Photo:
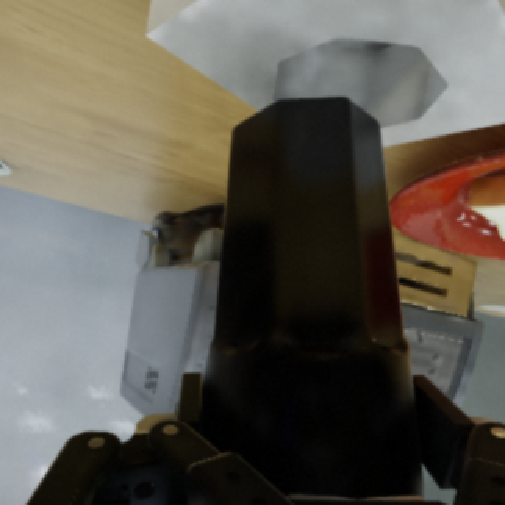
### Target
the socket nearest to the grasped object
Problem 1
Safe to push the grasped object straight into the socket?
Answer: No. Swing the grasped object's rear end 10.3 deg to the left and 5.5 deg away from the viewer, pivoting on its leading end. Shift the grasped object 15.1 mm to the right. Then slide it straight in.
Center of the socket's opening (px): (352, 92)
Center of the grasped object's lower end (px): (300, 139)
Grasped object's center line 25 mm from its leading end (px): (301, 206)
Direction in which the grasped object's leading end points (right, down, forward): [0.01, -1.00, 0.06]
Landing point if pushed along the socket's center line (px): (309, 90)
